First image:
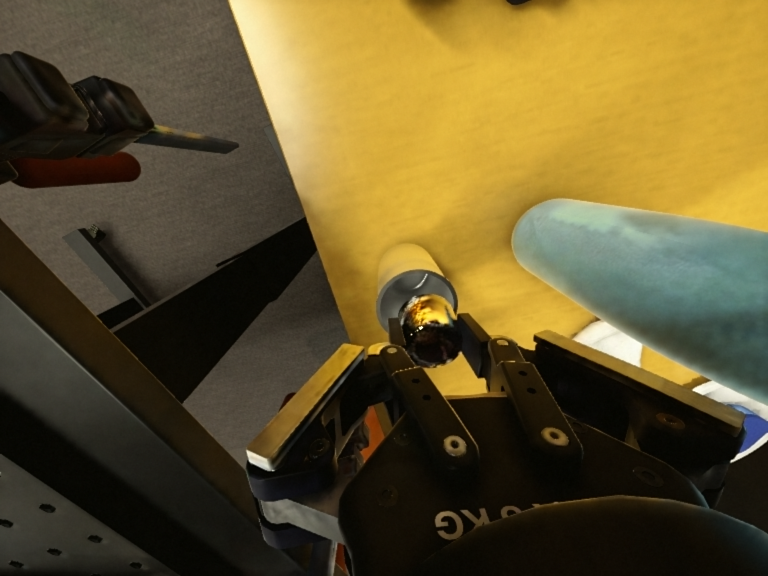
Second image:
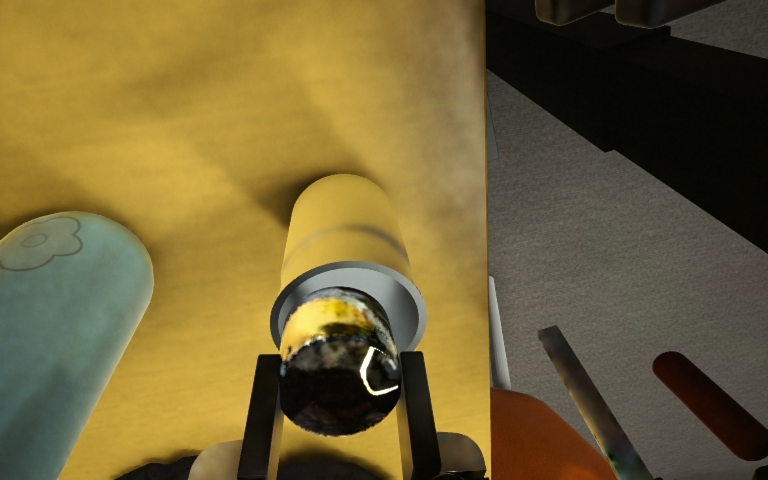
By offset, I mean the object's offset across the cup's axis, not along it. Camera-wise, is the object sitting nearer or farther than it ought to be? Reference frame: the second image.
nearer
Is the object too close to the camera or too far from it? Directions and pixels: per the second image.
Too close
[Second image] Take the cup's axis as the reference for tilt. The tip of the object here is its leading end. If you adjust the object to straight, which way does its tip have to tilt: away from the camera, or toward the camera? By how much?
Toward the camera, 9 degrees
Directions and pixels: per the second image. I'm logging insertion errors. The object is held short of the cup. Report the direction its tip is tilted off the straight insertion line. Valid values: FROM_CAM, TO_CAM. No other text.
FROM_CAM
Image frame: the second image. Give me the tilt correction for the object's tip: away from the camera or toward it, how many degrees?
Toward the camera, 9°
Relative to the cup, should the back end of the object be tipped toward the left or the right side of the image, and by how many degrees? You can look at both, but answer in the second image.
Toward the left side, 2 degrees
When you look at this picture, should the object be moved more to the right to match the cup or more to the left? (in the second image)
right
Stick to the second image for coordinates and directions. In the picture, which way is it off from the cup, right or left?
left
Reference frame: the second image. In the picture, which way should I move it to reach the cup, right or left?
right
